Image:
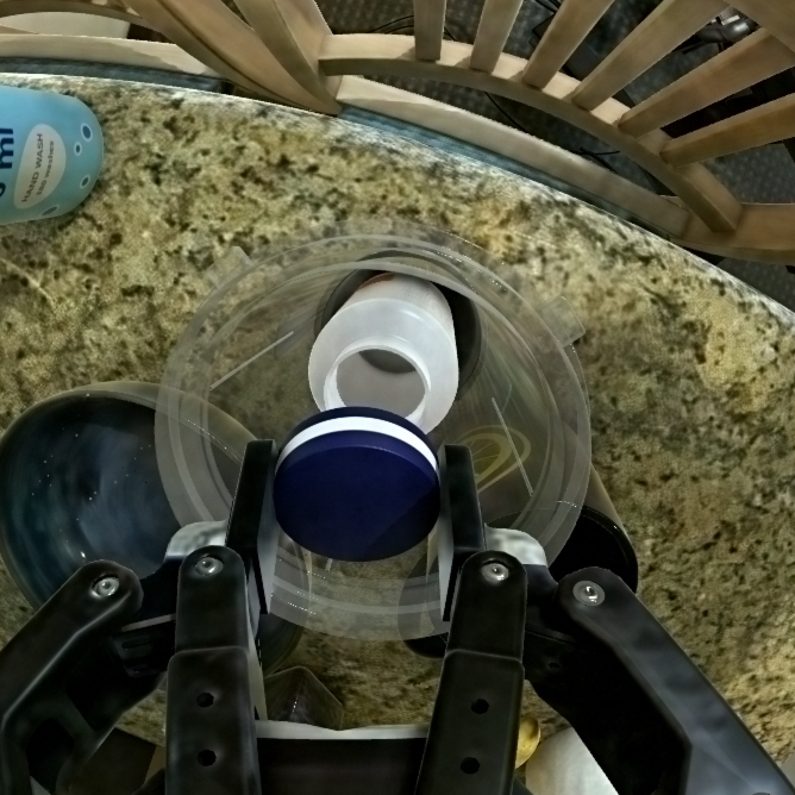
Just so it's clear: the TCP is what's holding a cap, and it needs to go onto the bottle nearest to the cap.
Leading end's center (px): [357, 471]
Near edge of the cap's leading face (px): [380, 407]
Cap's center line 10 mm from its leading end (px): [356, 499]
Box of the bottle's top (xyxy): [323, 344, 429, 445]
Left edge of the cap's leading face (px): [277, 456]
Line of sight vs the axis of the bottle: 20.2°
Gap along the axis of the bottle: 34.4 mm
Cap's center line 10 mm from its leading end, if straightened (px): [351, 490]
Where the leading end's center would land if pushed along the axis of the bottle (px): [372, 419]
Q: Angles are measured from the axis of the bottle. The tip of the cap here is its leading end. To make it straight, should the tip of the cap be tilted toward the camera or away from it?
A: The tip should be tilted 13.9° away from the camera.
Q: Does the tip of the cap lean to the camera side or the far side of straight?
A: It leans to the camera side, by 13.9°.
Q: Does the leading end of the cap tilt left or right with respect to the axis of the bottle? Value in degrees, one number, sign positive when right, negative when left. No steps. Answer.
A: -9.7
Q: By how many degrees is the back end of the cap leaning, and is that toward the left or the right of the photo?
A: 9.7°, toward the right.
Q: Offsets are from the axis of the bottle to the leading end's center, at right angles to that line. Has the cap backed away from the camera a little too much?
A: Yes
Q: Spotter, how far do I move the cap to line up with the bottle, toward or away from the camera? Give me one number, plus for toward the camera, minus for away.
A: +7.3 mm
